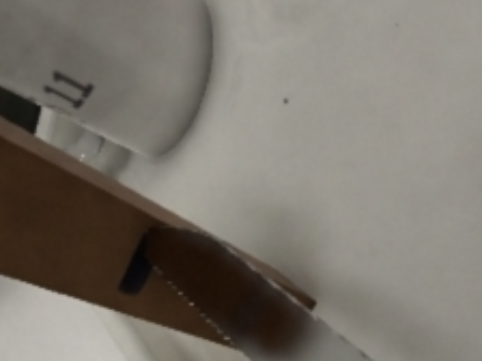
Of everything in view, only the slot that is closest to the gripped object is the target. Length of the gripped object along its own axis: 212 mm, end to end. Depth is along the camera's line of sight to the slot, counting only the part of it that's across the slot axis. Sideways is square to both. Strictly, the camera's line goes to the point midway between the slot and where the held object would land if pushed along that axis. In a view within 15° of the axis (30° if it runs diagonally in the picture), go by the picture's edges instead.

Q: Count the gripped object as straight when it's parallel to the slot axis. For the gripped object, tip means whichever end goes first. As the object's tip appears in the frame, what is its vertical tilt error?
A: Tip tilted down
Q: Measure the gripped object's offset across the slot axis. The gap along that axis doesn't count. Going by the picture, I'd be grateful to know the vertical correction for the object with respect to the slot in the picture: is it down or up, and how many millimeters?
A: Down, 8 mm
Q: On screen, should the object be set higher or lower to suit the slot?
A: lower
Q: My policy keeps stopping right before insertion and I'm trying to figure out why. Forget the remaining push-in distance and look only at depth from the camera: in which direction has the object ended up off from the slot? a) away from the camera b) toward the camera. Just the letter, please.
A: b
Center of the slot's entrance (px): (141, 265)
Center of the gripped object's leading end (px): (149, 232)
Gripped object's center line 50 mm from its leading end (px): (251, 320)
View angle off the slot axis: 31°
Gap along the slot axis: 0.001 m
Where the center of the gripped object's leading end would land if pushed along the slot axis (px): (147, 230)
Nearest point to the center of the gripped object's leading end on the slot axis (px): (143, 267)
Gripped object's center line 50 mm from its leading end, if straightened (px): (246, 323)
